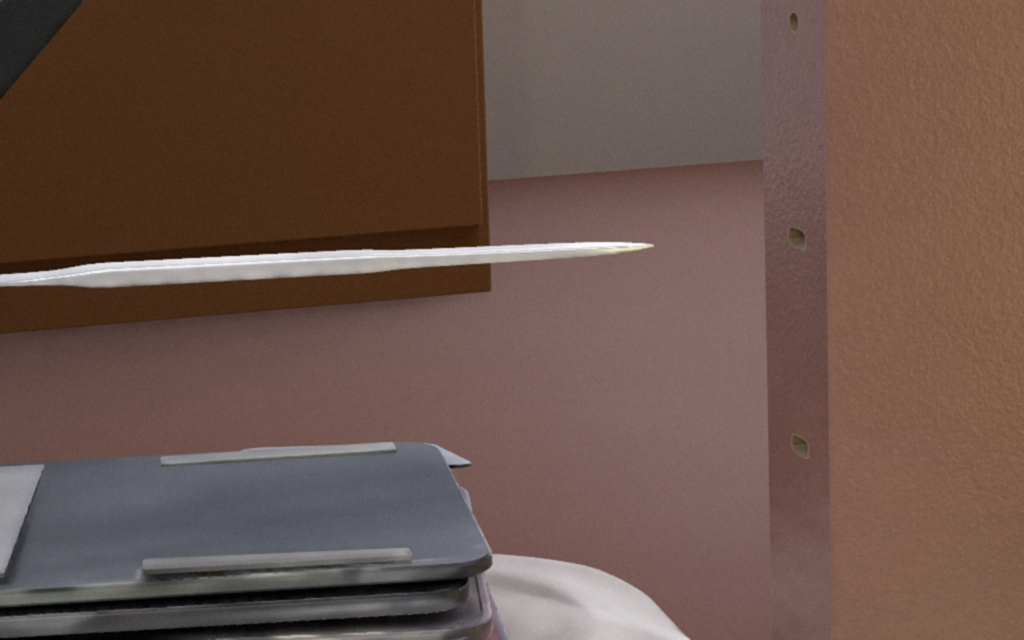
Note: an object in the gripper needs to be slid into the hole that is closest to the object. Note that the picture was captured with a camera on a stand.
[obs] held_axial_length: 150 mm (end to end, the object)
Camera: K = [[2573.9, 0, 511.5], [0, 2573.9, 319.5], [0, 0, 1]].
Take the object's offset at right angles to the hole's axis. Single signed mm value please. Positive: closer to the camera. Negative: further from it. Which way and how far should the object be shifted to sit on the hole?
2

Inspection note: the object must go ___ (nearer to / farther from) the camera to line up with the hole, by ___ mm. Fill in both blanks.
Nearer to, 2 mm

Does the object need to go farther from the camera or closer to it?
Closer to the camera, by 2 mm.

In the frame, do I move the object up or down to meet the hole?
down

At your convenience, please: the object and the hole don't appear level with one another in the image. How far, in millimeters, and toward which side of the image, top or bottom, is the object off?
Toward the top, 2 mm

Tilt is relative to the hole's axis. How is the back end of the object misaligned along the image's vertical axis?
Tilted up

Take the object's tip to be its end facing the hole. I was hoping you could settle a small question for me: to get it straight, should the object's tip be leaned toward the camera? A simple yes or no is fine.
Yes
